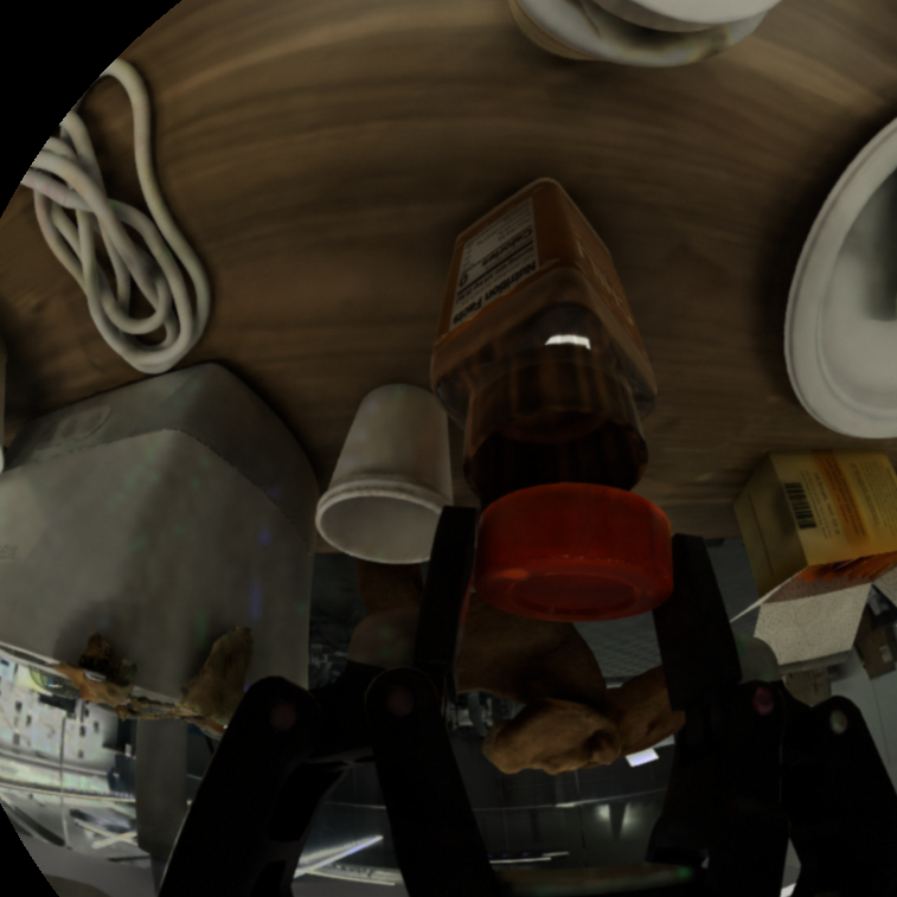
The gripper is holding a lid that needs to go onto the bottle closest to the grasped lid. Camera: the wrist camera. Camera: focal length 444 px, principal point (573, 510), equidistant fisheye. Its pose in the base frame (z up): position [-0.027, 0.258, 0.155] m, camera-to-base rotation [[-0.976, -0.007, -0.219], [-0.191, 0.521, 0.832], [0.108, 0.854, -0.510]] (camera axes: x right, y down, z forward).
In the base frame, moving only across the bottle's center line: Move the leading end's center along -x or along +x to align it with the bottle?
+x
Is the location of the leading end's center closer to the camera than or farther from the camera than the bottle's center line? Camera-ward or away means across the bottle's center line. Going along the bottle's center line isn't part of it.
farther
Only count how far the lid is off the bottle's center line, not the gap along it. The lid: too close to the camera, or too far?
Too far
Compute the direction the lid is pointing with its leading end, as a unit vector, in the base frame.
[-0.12, -0.05, -0.99]
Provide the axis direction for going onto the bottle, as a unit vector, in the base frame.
[0.00, 0.00, -1.00]
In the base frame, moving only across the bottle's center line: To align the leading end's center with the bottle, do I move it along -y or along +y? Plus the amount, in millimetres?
18.0 mm -y
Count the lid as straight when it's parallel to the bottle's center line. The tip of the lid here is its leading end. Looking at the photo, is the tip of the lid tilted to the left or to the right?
To the right.
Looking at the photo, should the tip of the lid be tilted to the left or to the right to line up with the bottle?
To the left.
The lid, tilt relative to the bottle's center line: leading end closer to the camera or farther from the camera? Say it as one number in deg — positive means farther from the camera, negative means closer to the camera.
-1
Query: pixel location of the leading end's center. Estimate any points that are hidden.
(574, 534)
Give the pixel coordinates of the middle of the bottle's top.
(556, 470)
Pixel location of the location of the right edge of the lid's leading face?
(670, 533)
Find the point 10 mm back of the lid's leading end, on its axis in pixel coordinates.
(573, 575)
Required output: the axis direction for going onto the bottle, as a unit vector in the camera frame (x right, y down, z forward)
[-0.11, -0.85, 0.51]
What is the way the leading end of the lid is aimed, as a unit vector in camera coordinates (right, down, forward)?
[0.02, -0.87, 0.49]
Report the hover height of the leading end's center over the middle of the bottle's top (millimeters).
4.7
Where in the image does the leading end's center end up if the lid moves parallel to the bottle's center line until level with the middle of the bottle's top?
(572, 517)
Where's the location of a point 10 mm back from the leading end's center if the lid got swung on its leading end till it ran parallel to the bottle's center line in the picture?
(579, 574)
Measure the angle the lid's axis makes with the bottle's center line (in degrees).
7
